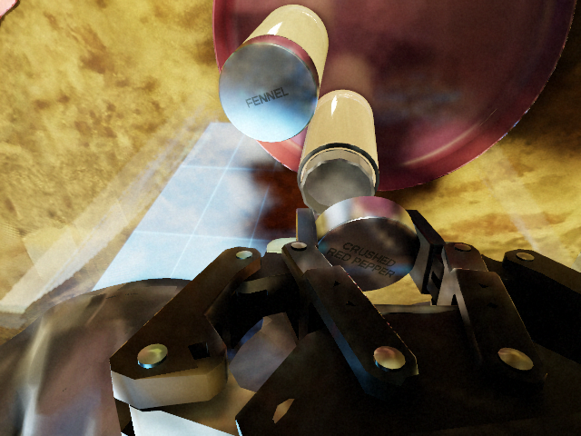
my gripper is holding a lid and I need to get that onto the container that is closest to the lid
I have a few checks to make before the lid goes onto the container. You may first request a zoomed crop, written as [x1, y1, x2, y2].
[250, 120, 450, 320]
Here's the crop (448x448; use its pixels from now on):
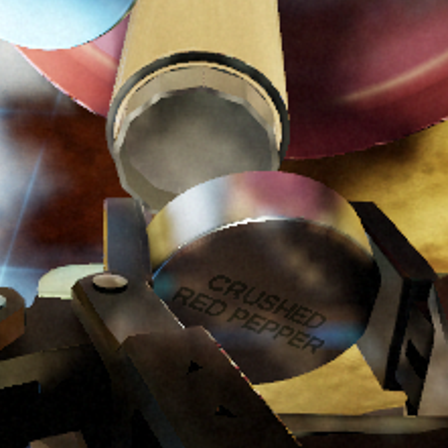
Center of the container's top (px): (194, 159)
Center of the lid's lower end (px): (248, 262)
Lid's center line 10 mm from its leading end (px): (256, 300)
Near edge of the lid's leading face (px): (253, 170)
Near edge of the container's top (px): (194, 85)
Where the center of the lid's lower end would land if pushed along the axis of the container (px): (245, 155)

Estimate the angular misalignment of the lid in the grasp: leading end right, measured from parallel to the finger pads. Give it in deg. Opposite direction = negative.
0.2

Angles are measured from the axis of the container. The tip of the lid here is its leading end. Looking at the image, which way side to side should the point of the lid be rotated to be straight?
Right

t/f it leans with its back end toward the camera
false

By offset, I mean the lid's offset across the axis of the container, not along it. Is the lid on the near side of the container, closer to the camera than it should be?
Yes

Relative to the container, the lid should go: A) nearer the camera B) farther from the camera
B

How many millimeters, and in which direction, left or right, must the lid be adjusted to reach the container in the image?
11.3 mm, left

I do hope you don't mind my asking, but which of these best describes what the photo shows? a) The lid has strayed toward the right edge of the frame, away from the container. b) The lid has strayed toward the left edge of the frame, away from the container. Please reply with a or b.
a
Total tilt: 8.3°
